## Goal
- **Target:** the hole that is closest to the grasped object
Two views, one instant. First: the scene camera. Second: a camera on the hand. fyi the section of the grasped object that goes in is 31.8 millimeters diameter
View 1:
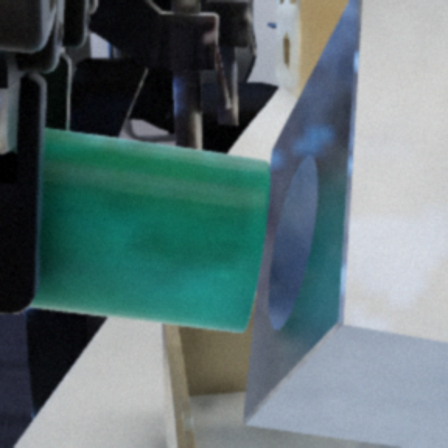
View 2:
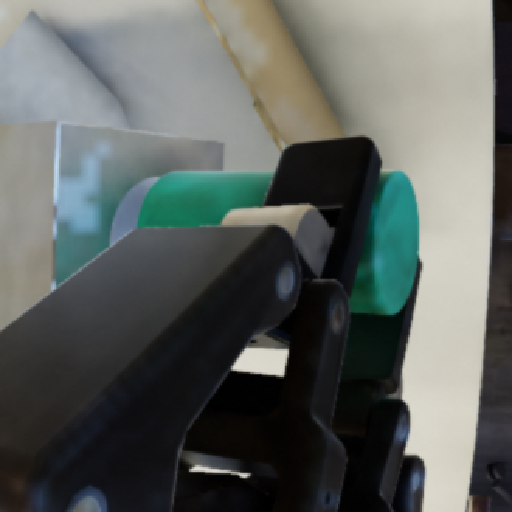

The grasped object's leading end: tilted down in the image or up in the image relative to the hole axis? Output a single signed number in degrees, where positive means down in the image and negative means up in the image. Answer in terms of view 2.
1
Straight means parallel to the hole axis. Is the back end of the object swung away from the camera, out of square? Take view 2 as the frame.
Yes
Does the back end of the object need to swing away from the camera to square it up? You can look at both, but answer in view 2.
No
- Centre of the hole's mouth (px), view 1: (291, 242)
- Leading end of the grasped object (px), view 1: (256, 246)
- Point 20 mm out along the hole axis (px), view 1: (185, 221)
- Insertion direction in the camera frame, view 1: [0.95, 0.19, 0.25]
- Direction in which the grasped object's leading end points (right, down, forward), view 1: [0.98, 0.14, 0.16]
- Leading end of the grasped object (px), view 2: (174, 232)
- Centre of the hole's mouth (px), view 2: (155, 239)
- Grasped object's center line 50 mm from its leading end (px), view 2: (359, 242)
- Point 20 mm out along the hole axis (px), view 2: (215, 245)
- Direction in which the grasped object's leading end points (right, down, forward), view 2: [-0.86, 0.03, 0.50]
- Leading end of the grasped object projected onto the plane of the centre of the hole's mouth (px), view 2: (155, 230)
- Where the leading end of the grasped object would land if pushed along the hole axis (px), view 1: (290, 253)
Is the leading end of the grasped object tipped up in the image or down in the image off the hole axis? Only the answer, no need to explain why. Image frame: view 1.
Up
